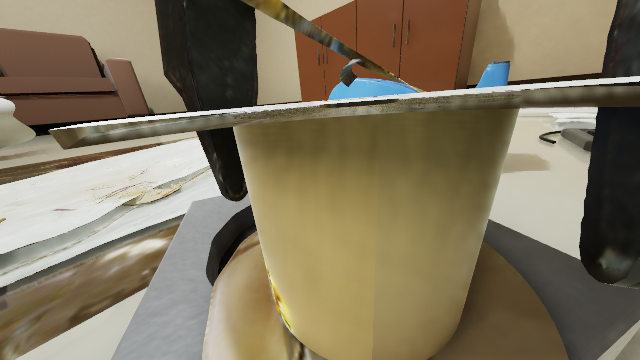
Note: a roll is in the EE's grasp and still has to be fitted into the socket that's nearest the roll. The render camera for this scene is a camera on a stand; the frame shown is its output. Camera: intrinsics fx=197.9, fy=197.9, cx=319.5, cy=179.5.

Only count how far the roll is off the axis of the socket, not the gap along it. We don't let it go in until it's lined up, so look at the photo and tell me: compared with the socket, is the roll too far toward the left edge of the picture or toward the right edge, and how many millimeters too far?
Toward the right edge, 12.9 mm
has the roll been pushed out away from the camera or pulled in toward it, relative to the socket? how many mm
pulled in toward the camera, 26.1 mm
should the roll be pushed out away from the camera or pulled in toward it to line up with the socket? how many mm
pushed out away from the camera, 26.1 mm
